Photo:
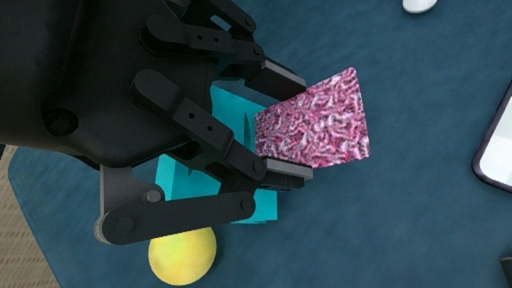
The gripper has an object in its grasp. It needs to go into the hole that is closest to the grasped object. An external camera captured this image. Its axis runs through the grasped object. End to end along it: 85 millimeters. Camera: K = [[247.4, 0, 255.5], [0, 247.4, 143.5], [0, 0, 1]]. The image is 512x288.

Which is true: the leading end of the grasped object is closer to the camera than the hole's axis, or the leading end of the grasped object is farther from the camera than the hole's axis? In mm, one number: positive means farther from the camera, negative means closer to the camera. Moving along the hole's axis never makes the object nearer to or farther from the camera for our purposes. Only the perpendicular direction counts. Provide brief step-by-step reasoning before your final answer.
Leading end at (254,146), hole at (247,147)
Gap along the axis ≈ 2.9 mm
Pushed straight in, it lands at (252,147)
Its miss has a component of 4.2 px farther from the camera
Scale that way ≈ 0.96 px/mm
Offset = 4.2 / 0.96 = 4.4 mm
=> 4.4

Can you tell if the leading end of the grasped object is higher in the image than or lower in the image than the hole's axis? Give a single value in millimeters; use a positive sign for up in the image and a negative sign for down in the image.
-1.7

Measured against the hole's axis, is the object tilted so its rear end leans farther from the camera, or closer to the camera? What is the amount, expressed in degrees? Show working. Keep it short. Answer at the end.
If it were straight, the object would be seen about 43° from end-on
It's seen about 48° from end-on
Its rear end leans 48 - 43 = 5° farther from the camera, so its leading end points closer to the camera
=> 5 degrees farther

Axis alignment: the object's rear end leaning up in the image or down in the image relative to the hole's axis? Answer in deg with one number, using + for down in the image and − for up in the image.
3

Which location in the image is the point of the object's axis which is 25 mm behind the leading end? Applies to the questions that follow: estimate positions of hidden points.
(279,138)

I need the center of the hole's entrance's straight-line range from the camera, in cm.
19.1 cm

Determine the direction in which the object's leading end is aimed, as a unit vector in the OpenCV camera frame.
[-0.70, 0.25, 0.67]

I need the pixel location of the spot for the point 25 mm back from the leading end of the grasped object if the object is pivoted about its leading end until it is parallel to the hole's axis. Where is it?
(276,137)
